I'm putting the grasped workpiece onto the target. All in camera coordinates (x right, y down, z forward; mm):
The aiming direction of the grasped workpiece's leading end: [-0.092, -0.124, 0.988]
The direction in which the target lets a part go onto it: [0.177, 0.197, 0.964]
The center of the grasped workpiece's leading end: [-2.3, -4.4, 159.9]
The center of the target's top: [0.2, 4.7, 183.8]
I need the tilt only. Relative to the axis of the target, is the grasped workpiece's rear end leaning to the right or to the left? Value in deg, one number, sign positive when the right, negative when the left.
15.0
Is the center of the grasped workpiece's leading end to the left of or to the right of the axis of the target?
Right
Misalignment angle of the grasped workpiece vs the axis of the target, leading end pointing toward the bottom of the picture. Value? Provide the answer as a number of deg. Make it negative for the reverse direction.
-18.6
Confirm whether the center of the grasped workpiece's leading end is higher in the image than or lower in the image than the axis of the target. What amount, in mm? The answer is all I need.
Higher, 4.1 mm
